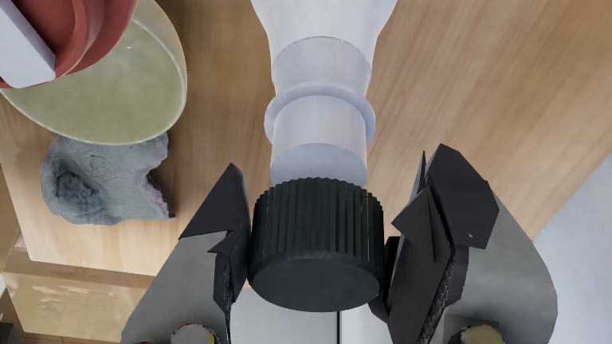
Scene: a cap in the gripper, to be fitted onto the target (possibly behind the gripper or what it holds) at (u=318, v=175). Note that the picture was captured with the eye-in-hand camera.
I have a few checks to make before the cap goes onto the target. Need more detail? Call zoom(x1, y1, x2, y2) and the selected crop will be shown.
zoom(170, 60, 450, 340)
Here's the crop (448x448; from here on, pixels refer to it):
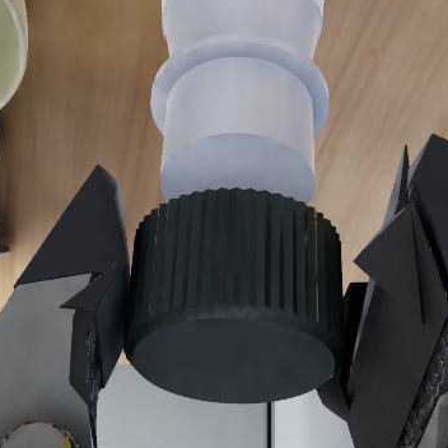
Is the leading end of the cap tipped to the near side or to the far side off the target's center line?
Near side
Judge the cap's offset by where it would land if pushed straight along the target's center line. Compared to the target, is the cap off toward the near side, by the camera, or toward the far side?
Toward the near side, 5.1 mm.
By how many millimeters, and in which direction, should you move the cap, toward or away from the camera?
5.1 mm away from the camera
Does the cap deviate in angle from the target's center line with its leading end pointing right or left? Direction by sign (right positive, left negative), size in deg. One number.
0
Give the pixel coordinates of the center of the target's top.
(237, 185)
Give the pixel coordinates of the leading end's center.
(237, 246)
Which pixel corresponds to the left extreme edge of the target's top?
(159, 183)
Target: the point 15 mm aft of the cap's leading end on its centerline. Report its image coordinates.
(234, 335)
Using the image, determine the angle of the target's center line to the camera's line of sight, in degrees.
50°
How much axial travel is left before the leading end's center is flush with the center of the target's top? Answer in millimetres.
16.2 mm
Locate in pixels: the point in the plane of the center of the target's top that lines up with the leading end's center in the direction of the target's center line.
(239, 165)
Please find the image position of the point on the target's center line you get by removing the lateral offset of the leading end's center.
(235, 265)
